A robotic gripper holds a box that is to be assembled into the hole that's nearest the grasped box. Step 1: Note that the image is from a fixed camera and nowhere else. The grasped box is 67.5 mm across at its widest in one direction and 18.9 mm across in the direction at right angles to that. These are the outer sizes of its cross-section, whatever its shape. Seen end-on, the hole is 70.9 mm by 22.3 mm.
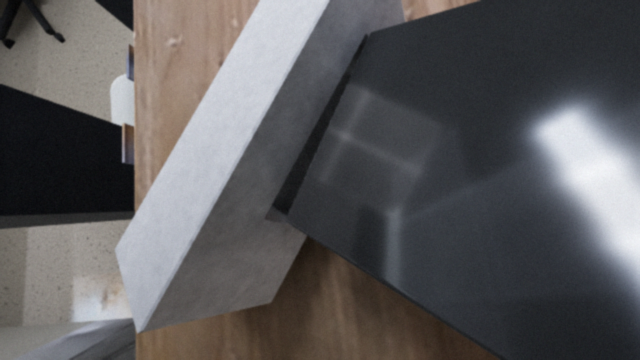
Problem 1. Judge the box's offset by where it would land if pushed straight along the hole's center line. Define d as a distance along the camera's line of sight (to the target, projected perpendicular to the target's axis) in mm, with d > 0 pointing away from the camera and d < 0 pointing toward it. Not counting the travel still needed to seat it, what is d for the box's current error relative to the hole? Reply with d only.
-1.4
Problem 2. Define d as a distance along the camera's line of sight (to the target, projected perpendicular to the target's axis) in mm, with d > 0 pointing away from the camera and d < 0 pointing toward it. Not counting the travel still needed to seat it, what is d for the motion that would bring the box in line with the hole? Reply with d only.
1.4
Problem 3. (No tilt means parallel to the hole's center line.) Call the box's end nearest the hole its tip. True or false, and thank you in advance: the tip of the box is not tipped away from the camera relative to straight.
False
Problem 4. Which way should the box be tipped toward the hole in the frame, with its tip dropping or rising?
rising
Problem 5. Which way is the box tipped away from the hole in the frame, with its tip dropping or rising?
dropping
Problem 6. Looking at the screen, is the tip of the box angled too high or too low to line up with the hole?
Too low
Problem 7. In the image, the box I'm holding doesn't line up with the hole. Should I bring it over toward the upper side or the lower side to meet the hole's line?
lower
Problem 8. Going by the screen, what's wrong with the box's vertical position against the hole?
It's high
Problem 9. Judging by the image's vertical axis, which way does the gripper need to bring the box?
Down
